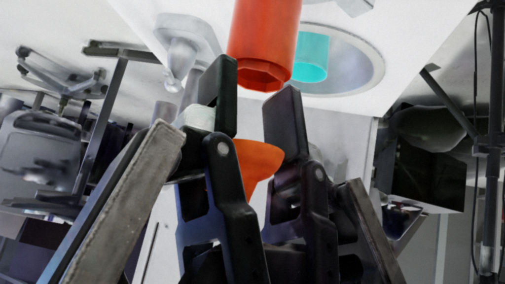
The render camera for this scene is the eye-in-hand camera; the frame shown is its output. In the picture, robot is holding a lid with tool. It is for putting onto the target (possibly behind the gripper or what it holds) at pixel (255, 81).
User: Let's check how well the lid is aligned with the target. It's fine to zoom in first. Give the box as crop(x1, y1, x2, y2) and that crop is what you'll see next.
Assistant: crop(150, 0, 360, 210)
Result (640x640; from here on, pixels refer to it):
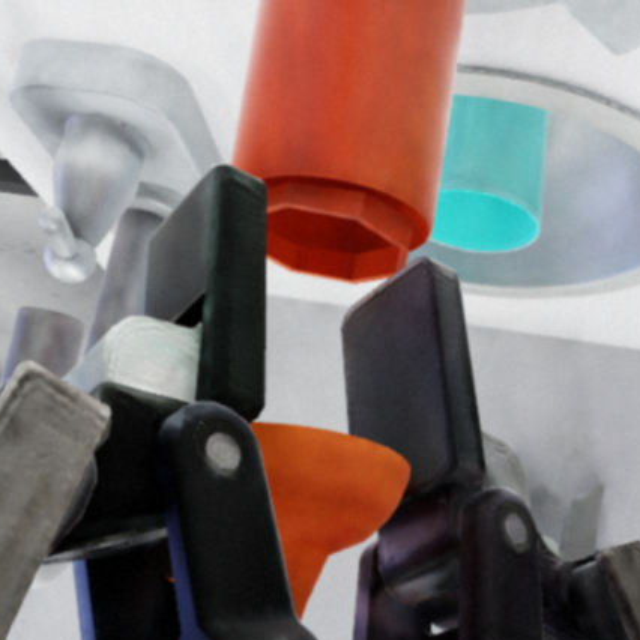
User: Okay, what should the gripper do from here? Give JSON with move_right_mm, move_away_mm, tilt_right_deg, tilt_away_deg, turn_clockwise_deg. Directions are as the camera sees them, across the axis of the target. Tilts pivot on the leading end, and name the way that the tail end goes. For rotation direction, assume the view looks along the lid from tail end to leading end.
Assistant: {"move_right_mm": -1.4, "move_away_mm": 12.6, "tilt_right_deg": -5, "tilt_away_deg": 6, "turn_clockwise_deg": 0}
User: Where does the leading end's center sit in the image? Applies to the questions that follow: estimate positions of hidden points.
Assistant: (285, 457)
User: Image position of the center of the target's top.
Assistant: (322, 246)
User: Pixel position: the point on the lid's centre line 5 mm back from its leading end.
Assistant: (281, 491)
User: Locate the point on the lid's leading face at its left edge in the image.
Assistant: (160, 441)
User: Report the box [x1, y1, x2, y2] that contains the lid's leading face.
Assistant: [161, 415, 409, 491]
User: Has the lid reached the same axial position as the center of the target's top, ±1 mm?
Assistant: no
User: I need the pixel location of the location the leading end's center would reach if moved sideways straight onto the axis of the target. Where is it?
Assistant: (273, 469)
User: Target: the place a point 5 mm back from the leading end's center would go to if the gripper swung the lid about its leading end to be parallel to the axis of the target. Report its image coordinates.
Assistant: (278, 492)
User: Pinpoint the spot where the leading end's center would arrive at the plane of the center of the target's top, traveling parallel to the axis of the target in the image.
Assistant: (338, 216)
